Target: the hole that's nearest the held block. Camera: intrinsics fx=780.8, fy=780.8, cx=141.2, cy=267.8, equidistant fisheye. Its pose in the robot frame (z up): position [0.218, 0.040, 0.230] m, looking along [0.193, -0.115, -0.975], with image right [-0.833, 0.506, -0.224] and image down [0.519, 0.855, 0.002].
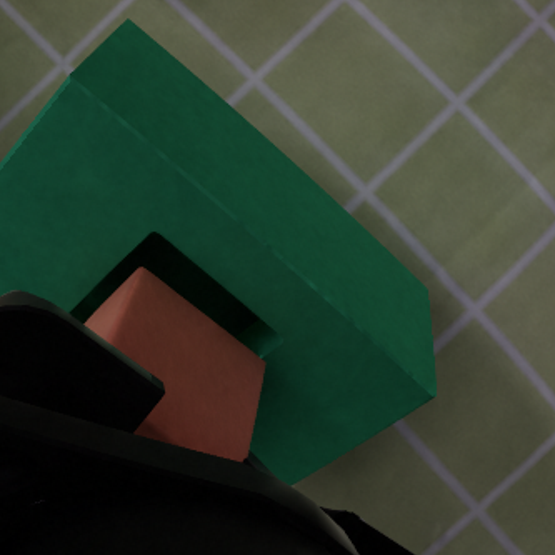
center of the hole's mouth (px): (165, 334)
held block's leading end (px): (156, 360)
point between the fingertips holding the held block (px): (117, 420)
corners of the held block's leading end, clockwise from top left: (140, 264), (268, 363), (169, 440), (52, 355)
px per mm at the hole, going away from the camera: 3.6
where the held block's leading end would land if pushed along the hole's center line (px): (157, 357)
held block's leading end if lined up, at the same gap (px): (164, 337)
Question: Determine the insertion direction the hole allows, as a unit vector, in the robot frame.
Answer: [-0.32, -0.42, -0.85]
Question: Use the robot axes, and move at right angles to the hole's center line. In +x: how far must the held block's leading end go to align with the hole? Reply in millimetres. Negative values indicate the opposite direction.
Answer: -4.9
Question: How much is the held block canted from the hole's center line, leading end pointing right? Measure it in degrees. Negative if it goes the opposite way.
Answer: 0
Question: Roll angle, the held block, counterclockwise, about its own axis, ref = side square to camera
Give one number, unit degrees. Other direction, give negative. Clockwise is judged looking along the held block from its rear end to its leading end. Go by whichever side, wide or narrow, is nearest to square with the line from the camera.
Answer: -22
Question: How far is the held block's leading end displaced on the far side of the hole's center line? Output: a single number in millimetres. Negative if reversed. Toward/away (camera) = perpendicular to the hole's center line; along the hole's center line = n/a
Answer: 6.8
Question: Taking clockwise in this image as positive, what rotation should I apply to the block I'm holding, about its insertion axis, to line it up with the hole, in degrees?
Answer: +2°
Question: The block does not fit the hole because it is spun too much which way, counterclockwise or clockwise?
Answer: counterclockwise
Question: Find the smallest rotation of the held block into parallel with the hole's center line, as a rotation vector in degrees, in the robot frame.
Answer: [0, 0, 0]
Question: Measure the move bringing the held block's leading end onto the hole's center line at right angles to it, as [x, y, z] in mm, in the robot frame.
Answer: [-4.9, -3.3, 3.5]
